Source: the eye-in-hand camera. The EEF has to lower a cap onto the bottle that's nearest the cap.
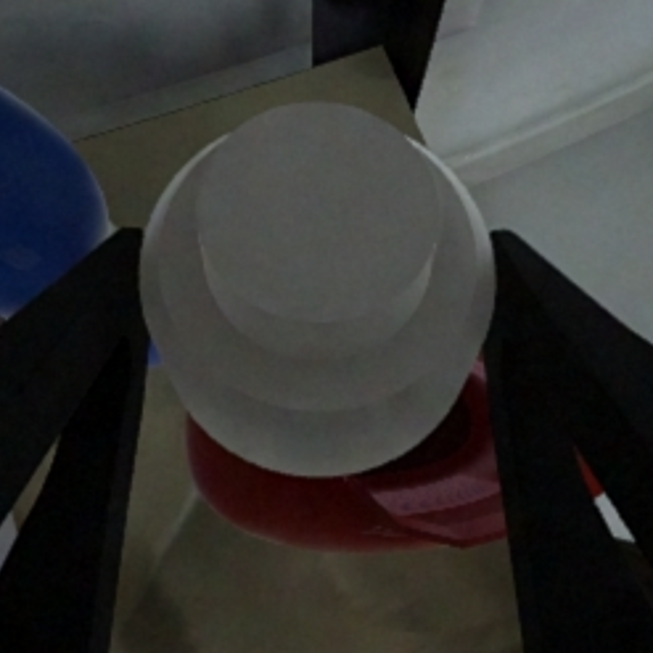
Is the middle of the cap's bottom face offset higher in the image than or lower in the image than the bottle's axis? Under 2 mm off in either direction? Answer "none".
Higher

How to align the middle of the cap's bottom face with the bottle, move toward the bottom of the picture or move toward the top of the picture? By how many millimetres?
Down, 15.6 mm

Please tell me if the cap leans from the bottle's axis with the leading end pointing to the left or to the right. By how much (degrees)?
0°

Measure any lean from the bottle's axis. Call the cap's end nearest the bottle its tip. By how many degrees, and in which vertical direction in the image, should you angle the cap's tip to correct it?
13° up

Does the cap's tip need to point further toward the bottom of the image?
No

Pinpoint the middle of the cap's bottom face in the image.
(316, 316)

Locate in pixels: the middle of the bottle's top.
(469, 420)

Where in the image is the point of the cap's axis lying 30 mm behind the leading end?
(315, 218)

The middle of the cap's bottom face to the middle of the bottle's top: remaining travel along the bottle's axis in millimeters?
Unclear from nearly end-on: roughly 6 to 20 mm. A side view would help.

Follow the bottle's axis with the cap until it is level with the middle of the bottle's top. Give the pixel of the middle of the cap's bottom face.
(316, 325)

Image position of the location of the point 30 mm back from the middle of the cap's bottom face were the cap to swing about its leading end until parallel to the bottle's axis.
(317, 274)

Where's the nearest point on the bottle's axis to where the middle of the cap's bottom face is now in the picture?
(482, 418)

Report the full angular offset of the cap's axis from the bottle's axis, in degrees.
13°
